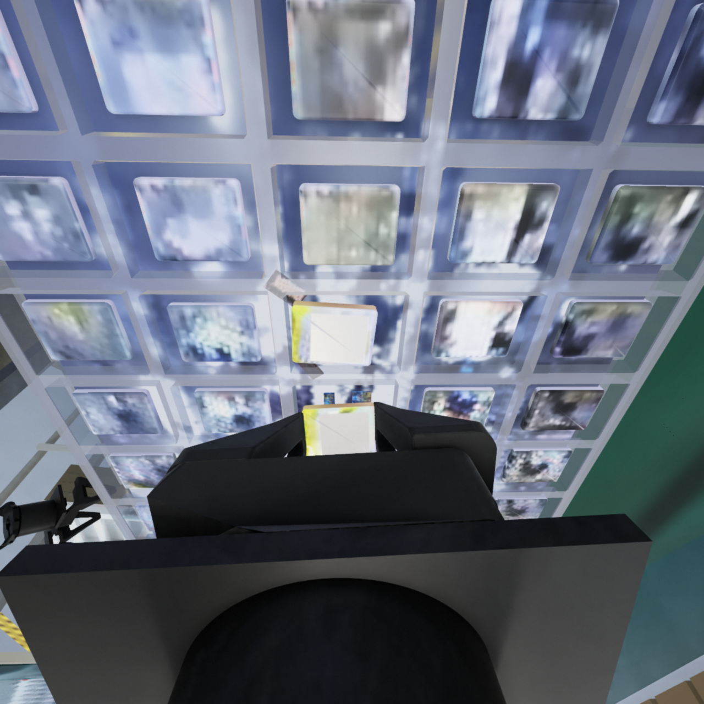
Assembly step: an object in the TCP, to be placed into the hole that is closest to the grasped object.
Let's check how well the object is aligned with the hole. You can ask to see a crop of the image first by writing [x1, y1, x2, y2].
[230, 320, 420, 510]
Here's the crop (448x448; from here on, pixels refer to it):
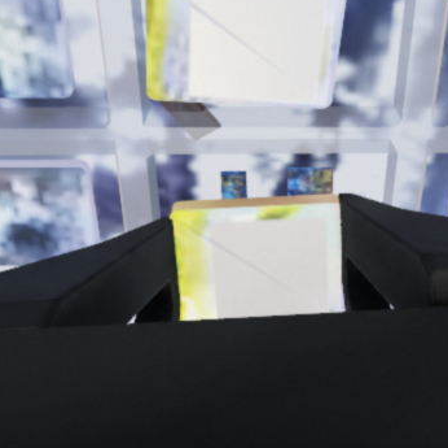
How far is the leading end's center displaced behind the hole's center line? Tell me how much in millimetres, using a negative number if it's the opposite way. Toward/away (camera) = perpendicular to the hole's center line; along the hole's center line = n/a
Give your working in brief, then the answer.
Leading end at (259, 256), hole at (271, 225)
Gap along the axis ≈ 4.3 mm
Pushed straight in, it lands at (259, 240)
Its miss has a component of 14.4 px away from the viewer
Scale that way ≈ 3.67 px/mm
Offset = 14.4 / 3.67 = 3.9 mm
Answer: 3.9
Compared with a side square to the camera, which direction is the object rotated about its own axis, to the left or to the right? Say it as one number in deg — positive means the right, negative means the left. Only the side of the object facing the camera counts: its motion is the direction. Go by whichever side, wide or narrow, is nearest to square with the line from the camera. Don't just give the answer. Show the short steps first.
Across its leading end, its midline runs from (176, 260) to (342, 252)
Square to the camera, that would run from (176, 257) to (342, 255)
So it's rolled about 3° to the left
Answer: -3
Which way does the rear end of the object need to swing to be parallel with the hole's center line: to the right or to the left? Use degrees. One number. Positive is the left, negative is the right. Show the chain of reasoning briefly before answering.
Leading end at (259, 256)
10 mm back along its center line: (259, 285)
If it were straight, that would be at (259, 296)
The difference has a component of 0.1 px to the right
At about 5.44 px/mm, that's 0.1 / 5.44 = 0.0 mm
Its rear end leans asin(0.0 / 10) = 0° that way
Answer: 0
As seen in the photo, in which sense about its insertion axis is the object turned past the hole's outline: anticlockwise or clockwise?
anticlockwise
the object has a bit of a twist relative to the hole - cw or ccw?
ccw
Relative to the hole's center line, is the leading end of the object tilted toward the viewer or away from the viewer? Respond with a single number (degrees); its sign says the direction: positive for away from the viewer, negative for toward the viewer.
16
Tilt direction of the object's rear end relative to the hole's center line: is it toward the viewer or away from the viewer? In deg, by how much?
16 degrees toward
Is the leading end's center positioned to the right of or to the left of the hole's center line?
left
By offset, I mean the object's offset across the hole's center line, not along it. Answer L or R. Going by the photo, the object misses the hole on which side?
L
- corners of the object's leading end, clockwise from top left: (170, 199), (341, 191), (343, 310), (181, 318)
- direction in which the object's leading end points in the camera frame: [-0.03, -0.32, 0.95]
